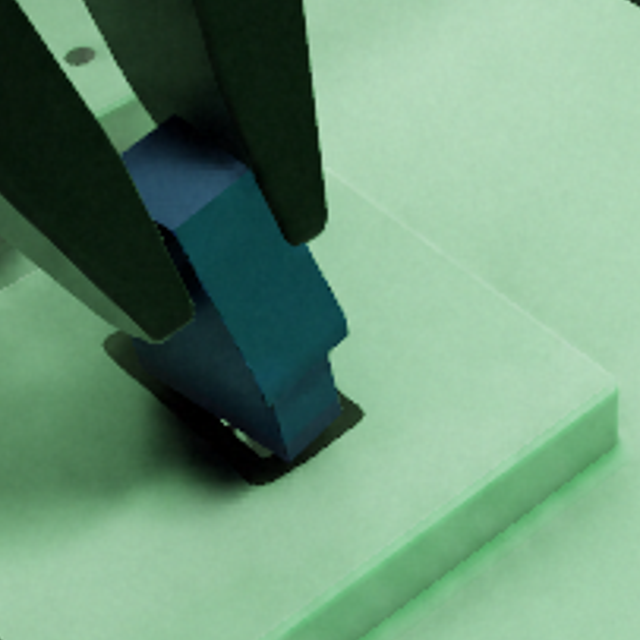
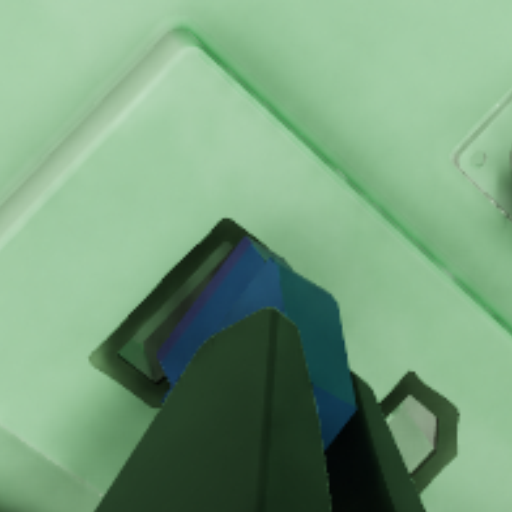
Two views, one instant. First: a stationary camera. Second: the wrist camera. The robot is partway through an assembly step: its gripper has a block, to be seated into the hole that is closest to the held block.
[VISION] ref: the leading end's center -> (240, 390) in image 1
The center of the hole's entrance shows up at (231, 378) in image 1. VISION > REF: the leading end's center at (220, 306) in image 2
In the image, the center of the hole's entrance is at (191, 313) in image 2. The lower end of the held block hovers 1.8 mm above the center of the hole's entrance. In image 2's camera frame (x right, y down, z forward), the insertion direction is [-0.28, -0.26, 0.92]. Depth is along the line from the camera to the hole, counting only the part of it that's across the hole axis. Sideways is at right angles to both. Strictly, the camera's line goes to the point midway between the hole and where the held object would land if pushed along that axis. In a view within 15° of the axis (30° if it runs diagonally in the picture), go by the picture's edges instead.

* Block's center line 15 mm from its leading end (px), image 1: (202, 270)
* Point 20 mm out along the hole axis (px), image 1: (193, 208)
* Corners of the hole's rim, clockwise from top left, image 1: (134, 343), (201, 303), (332, 414), (263, 461)
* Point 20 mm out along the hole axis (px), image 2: (235, 399)
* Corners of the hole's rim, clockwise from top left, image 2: (225, 238), (266, 273), (158, 387), (115, 354)
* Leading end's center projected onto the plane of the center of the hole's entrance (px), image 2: (216, 299)
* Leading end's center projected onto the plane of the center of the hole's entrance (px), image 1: (243, 404)
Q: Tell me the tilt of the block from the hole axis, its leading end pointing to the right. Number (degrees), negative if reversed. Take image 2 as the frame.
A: -1
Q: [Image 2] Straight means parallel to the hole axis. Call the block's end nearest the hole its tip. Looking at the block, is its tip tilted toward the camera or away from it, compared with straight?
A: toward
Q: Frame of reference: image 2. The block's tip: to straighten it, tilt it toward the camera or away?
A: Away, by 4°.
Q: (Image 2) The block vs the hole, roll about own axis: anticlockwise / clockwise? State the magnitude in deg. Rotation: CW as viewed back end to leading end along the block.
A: 8° anticlockwise
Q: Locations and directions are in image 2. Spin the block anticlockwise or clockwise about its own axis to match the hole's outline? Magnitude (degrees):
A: 8° clockwise
